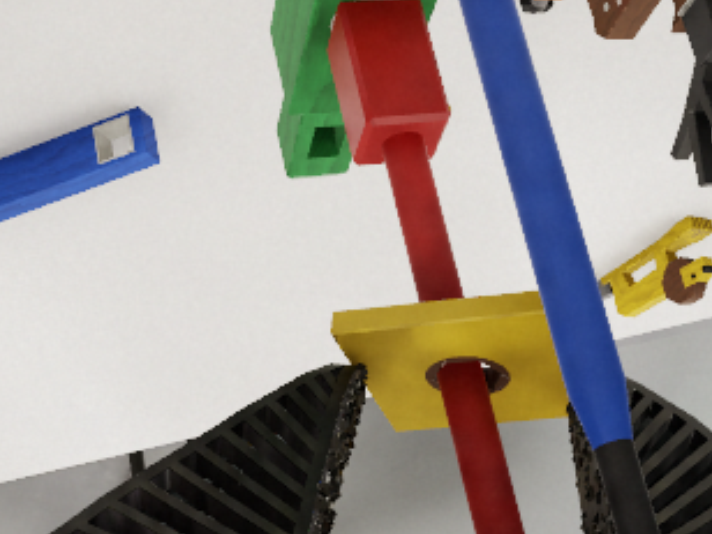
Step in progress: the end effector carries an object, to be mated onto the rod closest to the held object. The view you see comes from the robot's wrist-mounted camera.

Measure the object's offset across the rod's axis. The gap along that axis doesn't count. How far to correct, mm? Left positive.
1.6 mm

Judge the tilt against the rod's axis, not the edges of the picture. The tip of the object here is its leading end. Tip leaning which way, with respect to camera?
Away from the camera.

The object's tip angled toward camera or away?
away

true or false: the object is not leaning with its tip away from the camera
false

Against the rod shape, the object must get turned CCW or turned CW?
CW

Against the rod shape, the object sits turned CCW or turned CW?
CCW

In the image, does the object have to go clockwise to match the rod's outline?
Yes.

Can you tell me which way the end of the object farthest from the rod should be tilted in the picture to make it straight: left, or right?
Right

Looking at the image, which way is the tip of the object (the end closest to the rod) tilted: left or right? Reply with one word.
right

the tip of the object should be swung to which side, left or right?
left

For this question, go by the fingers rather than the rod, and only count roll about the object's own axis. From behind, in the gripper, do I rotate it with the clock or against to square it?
with

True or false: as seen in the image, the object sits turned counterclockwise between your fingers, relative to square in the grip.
True

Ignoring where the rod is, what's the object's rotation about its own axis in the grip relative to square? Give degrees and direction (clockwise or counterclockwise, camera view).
19° counterclockwise
